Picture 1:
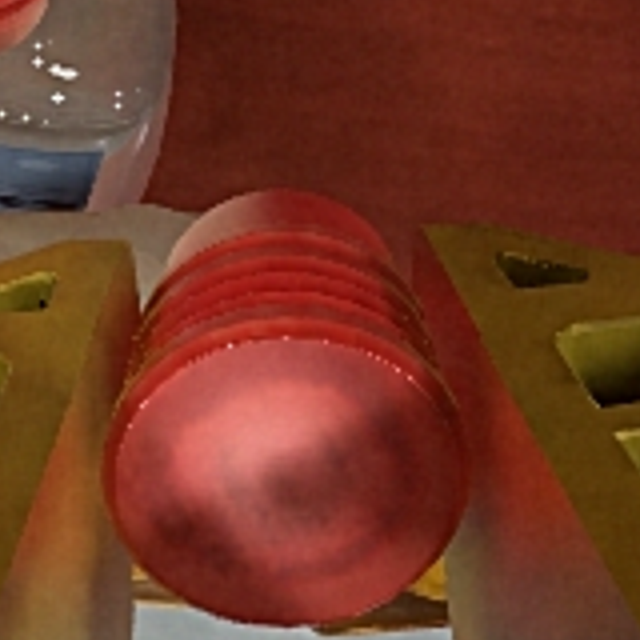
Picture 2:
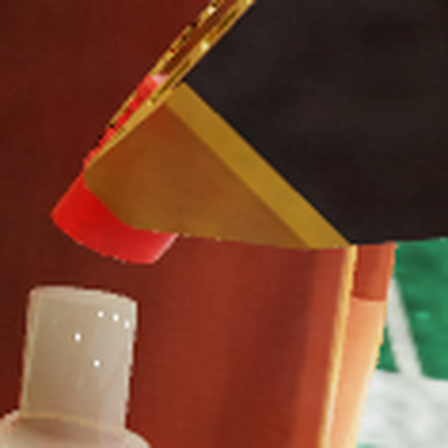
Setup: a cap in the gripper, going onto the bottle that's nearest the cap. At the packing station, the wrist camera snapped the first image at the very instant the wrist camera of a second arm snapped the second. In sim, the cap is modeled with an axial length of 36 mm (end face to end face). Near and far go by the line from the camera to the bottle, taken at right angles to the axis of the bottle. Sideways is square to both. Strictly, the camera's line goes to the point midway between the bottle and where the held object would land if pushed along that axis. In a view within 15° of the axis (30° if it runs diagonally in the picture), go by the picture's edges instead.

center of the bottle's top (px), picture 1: (144, 296)
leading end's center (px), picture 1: (280, 299)
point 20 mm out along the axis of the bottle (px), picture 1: (170, 271)
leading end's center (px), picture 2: (102, 236)
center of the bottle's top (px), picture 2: (81, 297)
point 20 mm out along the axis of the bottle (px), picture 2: (90, 210)
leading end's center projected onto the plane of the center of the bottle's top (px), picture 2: (97, 289)
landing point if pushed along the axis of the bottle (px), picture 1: (252, 313)
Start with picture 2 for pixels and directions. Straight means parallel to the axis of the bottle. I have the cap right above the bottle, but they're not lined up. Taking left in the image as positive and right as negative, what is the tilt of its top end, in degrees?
-24°
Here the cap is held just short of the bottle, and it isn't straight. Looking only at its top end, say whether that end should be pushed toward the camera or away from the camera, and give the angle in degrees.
Away from the camera, 14°
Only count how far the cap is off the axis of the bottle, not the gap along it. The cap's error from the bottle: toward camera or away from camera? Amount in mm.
Away from camera, 10.3 mm.
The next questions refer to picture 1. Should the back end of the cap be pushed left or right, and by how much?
Right, 10°
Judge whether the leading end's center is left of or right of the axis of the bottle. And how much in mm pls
10.5 mm right
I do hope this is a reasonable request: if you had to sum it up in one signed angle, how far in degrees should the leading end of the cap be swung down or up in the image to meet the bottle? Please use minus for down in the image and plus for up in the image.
-25°
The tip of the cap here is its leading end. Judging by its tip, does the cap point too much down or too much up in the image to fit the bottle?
up
